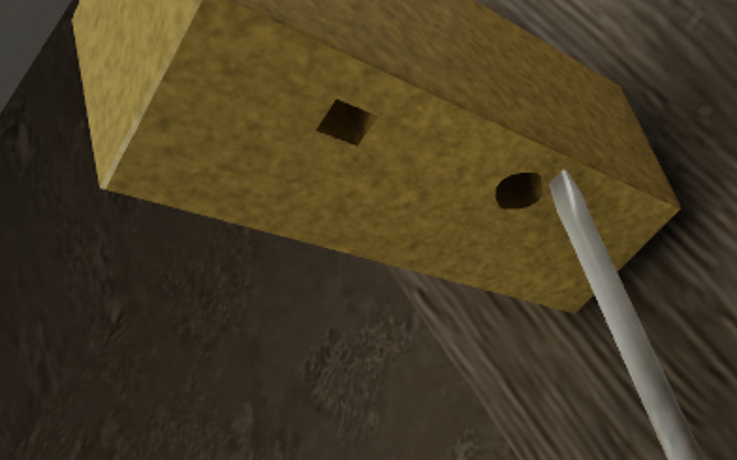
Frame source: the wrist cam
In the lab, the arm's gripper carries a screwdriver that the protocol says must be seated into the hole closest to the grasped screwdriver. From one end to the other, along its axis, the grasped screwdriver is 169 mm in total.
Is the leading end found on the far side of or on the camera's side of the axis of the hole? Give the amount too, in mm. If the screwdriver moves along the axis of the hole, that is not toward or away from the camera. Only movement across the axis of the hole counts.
Camera's side, 4.2 mm

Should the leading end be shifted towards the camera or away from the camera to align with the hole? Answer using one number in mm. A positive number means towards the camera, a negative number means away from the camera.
-4.2

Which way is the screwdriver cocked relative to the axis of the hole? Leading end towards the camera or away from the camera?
Away
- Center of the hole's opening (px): x=519, y=191
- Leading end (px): x=557, y=177
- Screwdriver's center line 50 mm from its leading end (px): x=651, y=384
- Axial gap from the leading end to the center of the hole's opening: 3.9 mm
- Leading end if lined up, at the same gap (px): x=526, y=206
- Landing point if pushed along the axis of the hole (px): x=551, y=162
